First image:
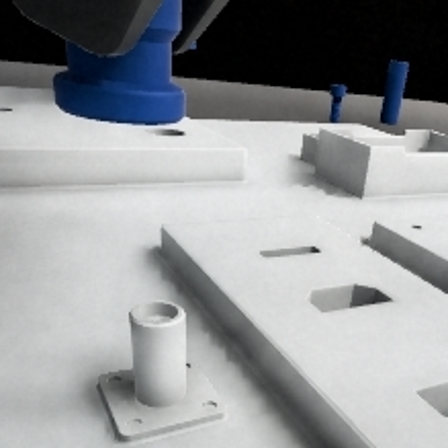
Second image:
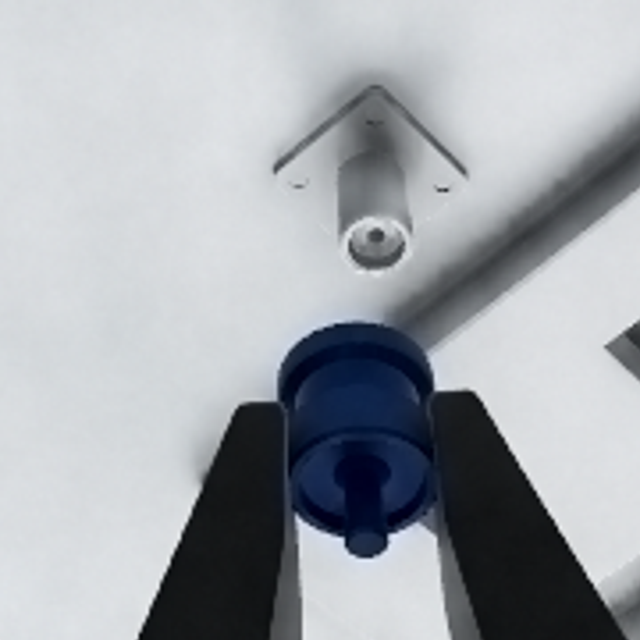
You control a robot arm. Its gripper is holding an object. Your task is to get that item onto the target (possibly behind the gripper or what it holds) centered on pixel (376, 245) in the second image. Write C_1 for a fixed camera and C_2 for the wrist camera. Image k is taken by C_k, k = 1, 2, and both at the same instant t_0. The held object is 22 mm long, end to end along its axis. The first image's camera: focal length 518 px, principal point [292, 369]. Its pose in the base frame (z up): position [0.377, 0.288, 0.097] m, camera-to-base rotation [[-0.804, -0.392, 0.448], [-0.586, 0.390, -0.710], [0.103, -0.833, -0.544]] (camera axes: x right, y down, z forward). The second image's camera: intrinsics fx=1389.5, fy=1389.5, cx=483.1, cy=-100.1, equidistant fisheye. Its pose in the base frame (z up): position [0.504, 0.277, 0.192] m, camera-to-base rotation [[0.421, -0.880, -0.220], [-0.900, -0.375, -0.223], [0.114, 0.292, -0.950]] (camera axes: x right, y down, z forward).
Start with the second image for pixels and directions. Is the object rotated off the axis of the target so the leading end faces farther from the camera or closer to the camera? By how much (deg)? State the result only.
closer, 1.5°

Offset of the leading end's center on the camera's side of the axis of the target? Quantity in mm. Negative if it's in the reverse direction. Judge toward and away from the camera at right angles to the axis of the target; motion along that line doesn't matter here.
2
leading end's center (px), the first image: [122, 113]
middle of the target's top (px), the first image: [157, 311]
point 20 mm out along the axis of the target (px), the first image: [151, 175]
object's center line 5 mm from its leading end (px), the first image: [120, 64]
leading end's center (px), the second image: [355, 380]
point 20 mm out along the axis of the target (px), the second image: [386, 349]
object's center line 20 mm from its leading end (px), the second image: [365, 528]
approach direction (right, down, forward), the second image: [-0.11, -0.29, 0.95]
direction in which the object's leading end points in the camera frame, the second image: [-0.12, -0.32, 0.94]
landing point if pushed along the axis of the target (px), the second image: [347, 232]
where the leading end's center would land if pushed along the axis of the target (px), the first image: [136, 318]

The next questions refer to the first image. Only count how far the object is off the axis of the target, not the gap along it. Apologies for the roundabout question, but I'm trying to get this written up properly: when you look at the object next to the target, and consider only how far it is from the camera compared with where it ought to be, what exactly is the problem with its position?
It's too close to the camera

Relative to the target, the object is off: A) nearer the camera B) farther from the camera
A
